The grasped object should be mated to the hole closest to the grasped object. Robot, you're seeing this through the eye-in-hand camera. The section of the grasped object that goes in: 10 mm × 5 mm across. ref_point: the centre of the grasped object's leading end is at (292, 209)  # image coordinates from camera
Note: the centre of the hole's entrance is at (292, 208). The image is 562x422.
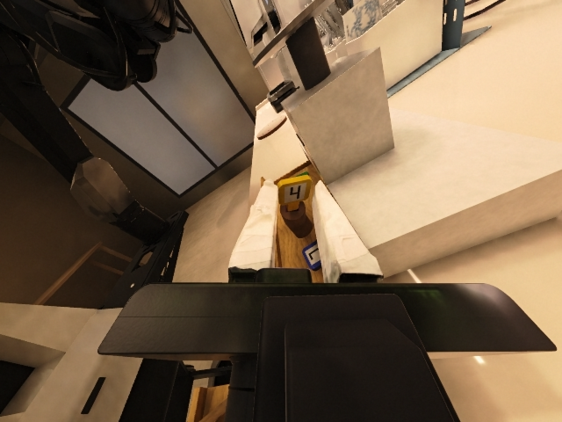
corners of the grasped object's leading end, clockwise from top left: (286, 208), (296, 206), (297, 209), (288, 212)
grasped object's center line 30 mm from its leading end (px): (294, 187)
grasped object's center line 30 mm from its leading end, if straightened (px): (288, 193)
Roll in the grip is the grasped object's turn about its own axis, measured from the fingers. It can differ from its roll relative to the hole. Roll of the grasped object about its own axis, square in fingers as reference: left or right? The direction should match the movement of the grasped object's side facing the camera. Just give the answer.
right
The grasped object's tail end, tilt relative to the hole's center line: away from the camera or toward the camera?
away
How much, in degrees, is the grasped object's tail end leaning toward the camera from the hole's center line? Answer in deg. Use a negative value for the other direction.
-9
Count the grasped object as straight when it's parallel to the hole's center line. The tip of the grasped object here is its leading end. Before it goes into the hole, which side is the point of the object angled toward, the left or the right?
It's angled toward the left.
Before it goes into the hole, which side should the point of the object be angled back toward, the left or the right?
It should be angled back toward the right.
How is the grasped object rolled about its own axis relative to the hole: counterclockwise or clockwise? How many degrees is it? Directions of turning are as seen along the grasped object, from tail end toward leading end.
counterclockwise, 14°
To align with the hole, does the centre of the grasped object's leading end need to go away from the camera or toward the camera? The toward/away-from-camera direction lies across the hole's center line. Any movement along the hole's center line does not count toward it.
away
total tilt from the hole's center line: 14°
